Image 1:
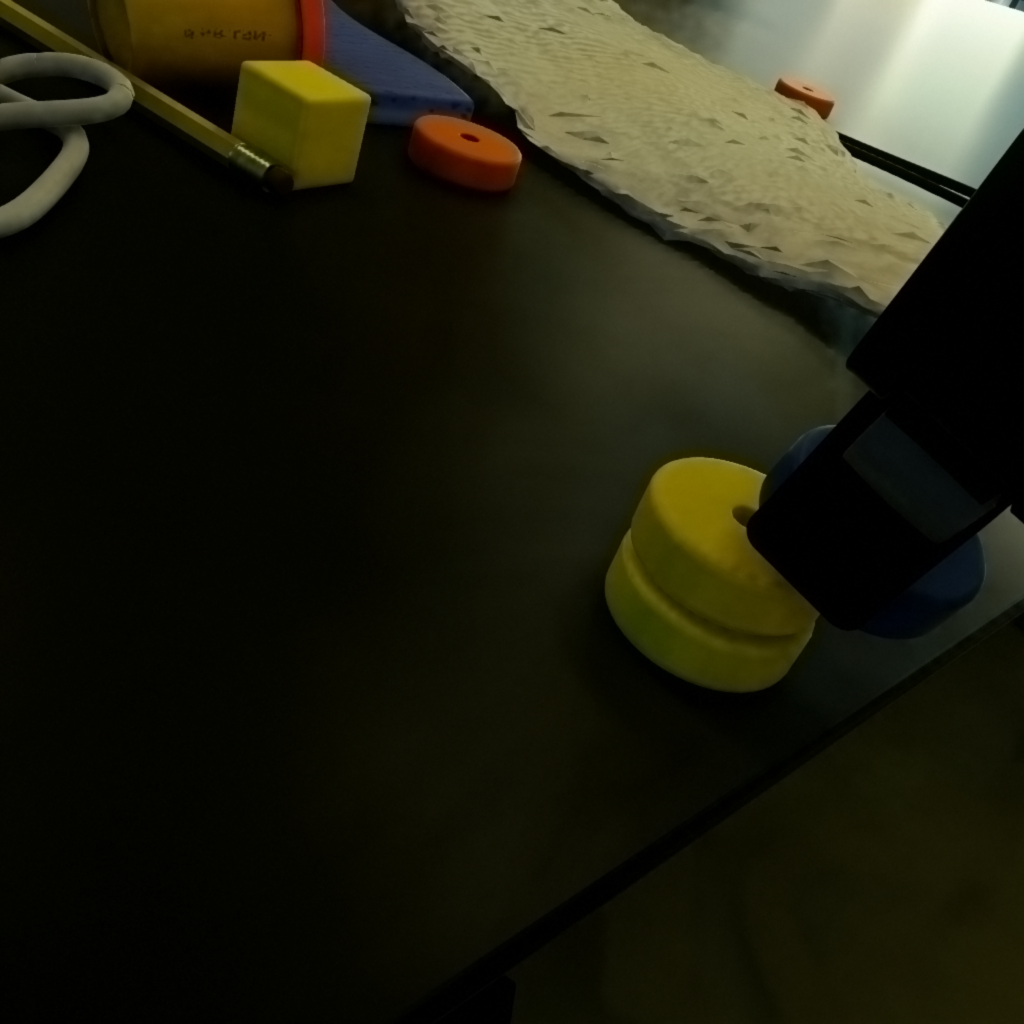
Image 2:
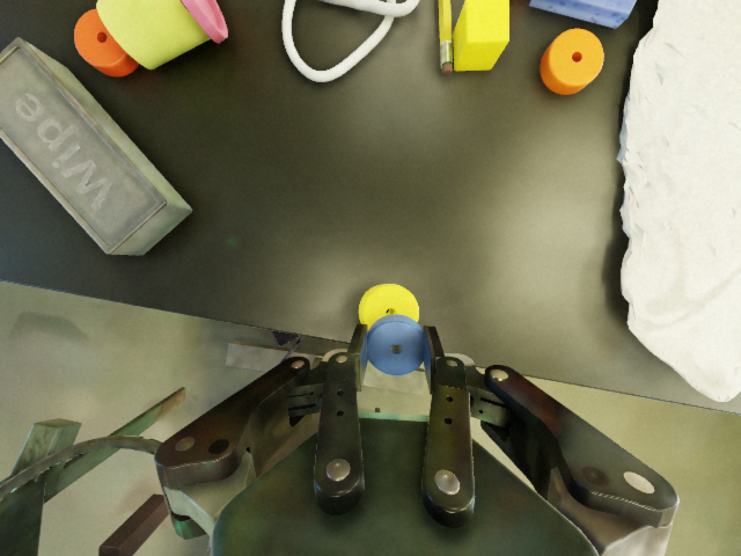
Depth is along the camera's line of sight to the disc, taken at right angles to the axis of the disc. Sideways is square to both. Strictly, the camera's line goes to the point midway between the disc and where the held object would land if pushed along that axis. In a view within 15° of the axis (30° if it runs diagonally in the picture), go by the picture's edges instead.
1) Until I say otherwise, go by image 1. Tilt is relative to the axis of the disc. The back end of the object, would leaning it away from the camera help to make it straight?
Yes
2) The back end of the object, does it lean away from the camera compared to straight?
No
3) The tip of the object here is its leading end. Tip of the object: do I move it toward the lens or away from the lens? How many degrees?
Toward the lens, 7°
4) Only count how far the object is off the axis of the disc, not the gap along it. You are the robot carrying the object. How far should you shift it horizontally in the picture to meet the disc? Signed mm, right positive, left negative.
-16.3 mm
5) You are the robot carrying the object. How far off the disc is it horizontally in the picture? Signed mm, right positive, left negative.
+16.3 mm
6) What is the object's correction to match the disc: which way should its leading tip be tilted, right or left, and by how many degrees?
Right, 11 degrees
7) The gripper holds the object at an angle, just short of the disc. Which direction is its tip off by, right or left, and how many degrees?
Left, 11 degrees
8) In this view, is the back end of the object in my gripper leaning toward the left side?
No
